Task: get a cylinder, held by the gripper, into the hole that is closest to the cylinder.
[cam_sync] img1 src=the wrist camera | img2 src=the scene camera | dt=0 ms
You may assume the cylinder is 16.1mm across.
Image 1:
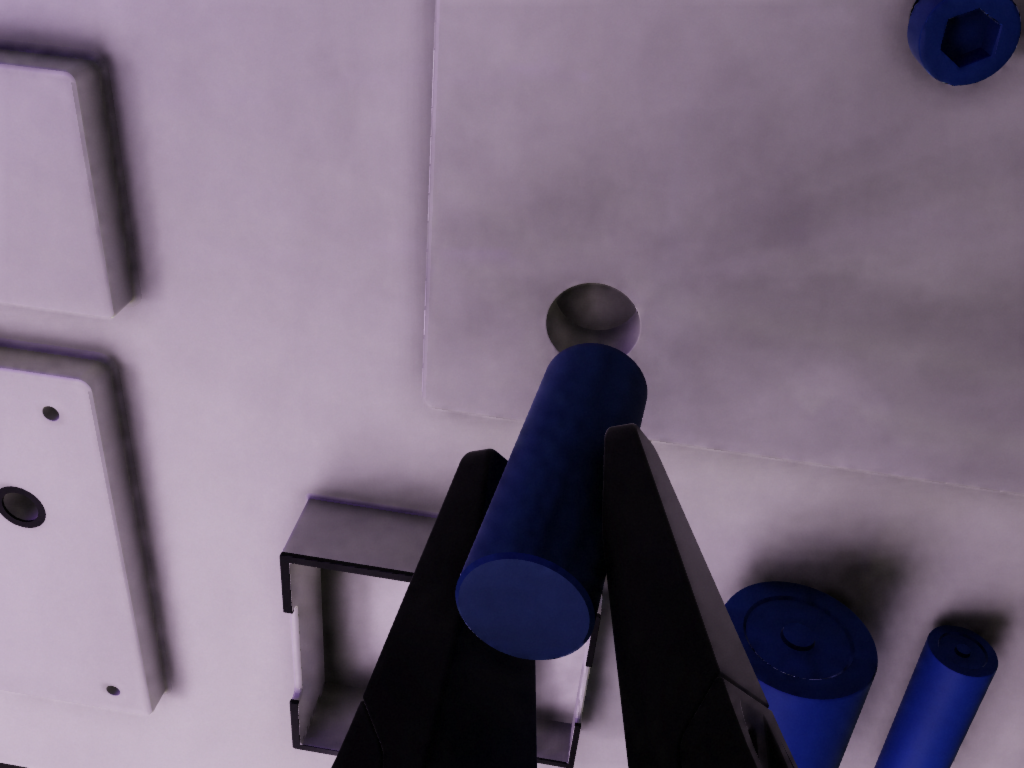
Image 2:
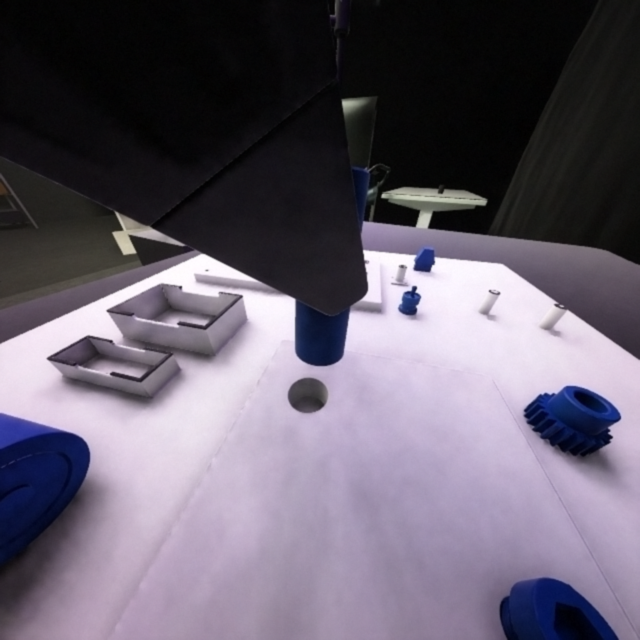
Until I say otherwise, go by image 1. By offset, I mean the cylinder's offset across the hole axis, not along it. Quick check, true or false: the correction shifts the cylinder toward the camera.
False

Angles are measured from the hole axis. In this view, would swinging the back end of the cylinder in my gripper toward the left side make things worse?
Yes

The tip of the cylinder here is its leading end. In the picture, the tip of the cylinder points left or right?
right

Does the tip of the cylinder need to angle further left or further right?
Further left

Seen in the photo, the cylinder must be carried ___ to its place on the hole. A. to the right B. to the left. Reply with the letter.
B

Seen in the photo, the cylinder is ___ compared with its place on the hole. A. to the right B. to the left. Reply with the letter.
A

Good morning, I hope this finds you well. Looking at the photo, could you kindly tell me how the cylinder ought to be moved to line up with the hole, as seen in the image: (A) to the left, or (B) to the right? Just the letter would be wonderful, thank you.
A
